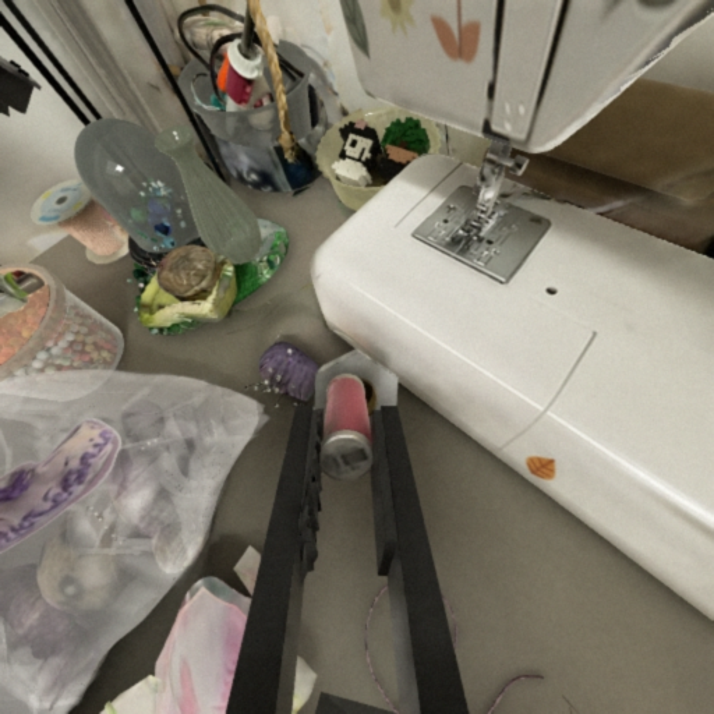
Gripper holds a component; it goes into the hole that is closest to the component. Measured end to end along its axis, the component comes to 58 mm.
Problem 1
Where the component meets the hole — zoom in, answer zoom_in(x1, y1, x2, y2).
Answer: zoom_in(290, 350, 440, 500)
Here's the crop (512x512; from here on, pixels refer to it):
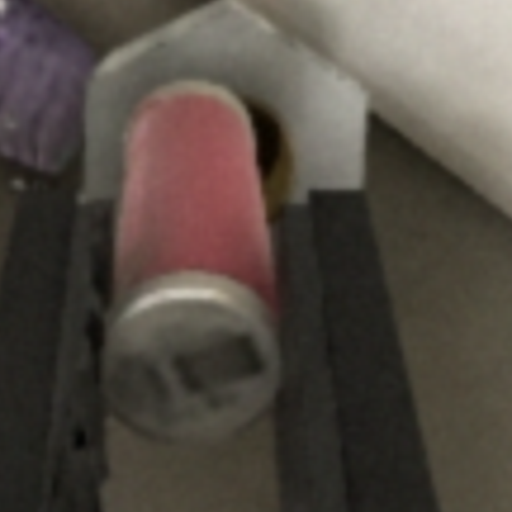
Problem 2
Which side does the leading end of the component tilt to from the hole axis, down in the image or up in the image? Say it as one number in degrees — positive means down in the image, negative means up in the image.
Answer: -15
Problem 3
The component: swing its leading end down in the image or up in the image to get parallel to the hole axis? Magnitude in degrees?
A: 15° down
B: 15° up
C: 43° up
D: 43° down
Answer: A
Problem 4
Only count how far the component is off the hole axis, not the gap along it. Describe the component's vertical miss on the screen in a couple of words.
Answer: Too far up
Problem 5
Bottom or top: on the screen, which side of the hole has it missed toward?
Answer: top
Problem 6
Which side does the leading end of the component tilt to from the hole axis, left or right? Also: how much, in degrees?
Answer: Left, 1°
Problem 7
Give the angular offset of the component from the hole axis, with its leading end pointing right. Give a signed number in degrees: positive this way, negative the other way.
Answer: -1
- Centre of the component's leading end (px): (189, 139)
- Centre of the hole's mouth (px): (224, 167)
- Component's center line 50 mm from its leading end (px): (190, 331)
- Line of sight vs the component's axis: 26°
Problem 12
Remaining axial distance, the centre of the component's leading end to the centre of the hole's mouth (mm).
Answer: Can't tell exactly when looking along the axis: about 0 to 9 mm. A side view would help.
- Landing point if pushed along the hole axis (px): (189, 135)
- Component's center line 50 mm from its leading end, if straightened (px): (185, 227)
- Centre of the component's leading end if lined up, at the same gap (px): (225, 172)
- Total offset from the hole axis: 8.0 mm
